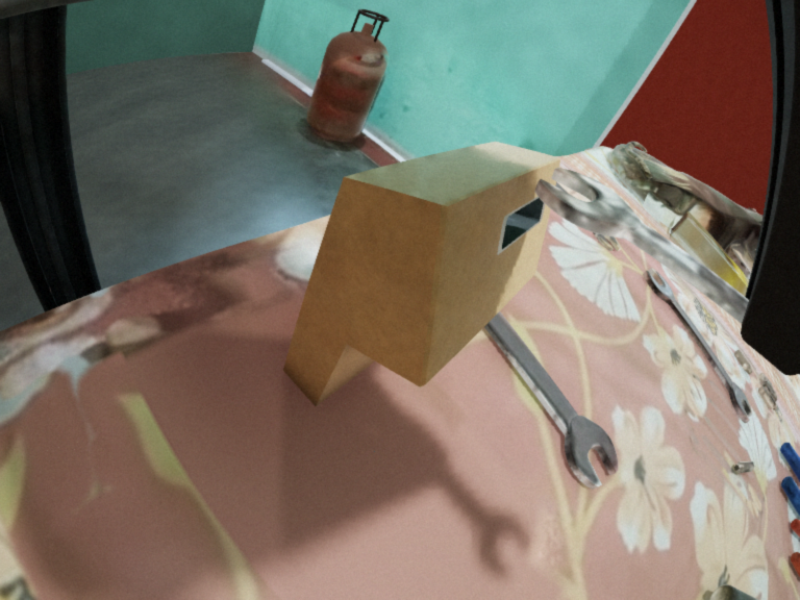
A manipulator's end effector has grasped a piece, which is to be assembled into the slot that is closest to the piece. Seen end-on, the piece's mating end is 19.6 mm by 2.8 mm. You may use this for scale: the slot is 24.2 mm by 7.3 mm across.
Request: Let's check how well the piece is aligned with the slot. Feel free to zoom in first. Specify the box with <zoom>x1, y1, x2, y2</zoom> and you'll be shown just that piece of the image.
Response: <zoom>440, 70, 800, 430</zoom>
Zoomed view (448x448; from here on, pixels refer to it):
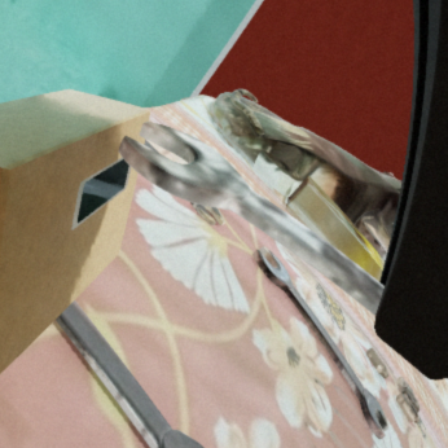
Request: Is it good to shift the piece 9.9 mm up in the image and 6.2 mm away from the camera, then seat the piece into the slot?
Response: No. That move goes the wrong way. Tilt the piece's back end 12 deg up in the image, pivoting on its leading end. Turn it 7 deg clockwise, as seen from its back end. Shift the piece 9.9 mm down in the image and 6.2 mm away from the camera. Then slide it straight in.
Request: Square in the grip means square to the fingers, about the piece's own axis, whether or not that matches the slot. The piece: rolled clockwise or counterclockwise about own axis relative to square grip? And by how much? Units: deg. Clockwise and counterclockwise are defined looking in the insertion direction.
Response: clockwise, 6 deg
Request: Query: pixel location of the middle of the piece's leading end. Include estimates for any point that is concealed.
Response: (132, 133)
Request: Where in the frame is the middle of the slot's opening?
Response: (107, 185)
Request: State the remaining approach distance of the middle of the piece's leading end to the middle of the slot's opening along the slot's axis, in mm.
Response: 3.5 mm
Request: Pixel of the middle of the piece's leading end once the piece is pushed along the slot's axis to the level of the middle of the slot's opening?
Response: (112, 128)
